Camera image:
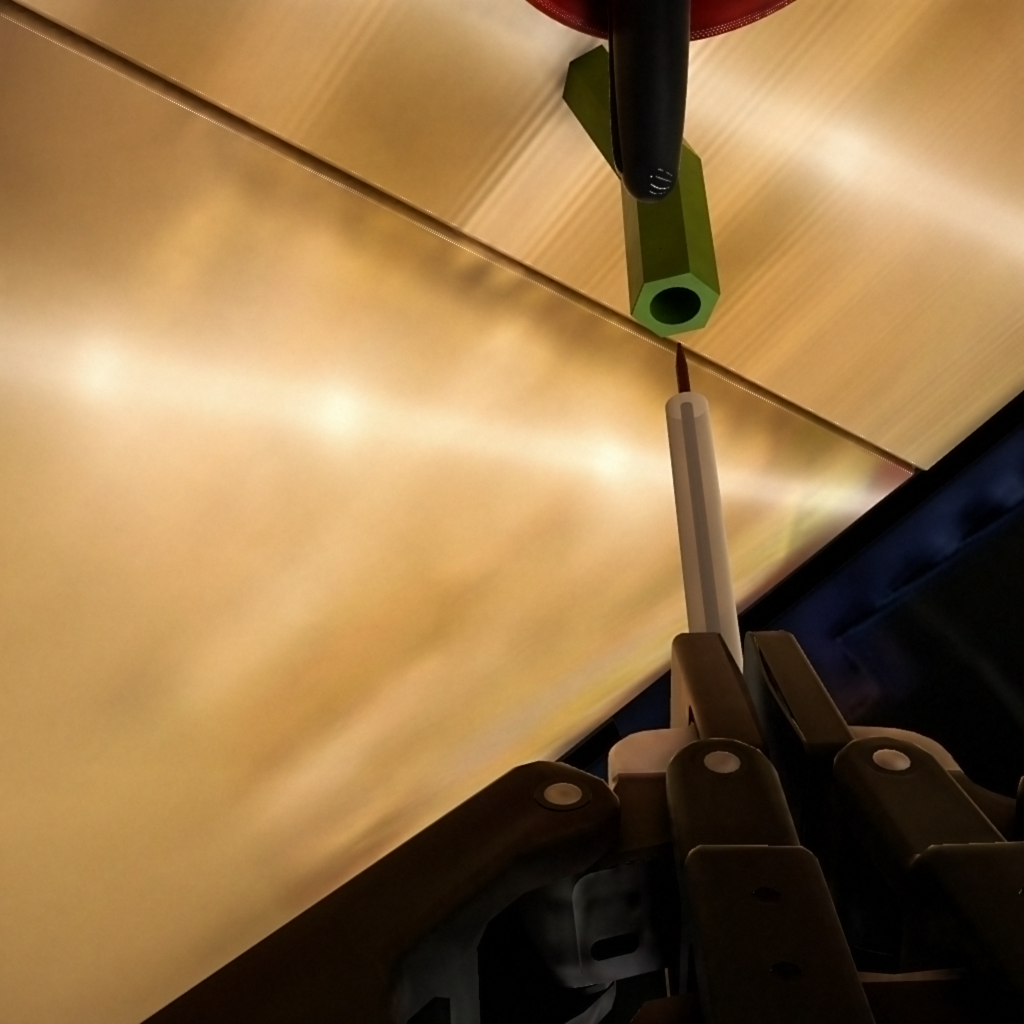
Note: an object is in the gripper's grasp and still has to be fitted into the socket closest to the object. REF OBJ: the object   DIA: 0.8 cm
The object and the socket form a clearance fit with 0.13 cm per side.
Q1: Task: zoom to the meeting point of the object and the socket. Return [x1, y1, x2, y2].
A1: [570, 180, 820, 430]
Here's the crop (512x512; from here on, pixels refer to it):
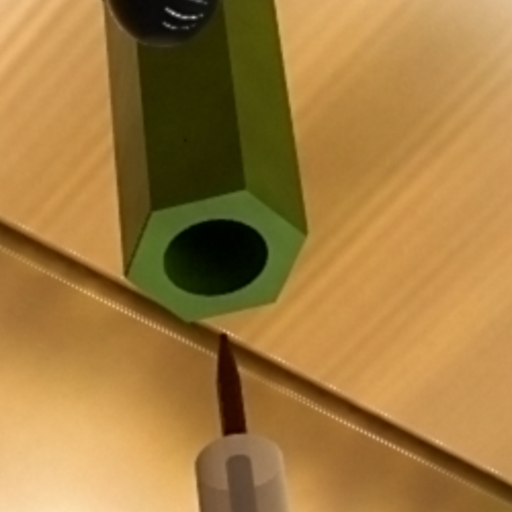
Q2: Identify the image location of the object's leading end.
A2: [223, 335]
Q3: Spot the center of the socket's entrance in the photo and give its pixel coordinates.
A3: [215, 258]
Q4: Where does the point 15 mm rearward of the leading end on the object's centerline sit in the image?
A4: [237, 454]
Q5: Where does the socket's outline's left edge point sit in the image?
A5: [163, 265]
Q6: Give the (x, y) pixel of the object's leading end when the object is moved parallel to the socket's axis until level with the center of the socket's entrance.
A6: [212, 233]
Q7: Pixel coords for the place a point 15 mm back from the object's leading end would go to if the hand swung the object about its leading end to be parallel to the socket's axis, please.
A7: [236, 453]
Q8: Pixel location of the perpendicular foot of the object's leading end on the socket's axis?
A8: [226, 359]
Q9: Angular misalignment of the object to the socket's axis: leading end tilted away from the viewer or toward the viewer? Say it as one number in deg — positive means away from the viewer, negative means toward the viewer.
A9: -1
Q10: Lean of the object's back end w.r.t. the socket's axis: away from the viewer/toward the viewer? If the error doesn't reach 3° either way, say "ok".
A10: ok
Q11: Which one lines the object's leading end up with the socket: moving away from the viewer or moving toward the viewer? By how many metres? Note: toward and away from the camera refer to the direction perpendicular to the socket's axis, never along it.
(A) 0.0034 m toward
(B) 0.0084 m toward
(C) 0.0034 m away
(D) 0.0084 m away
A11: C
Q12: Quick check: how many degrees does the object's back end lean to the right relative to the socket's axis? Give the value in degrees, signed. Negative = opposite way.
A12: 0
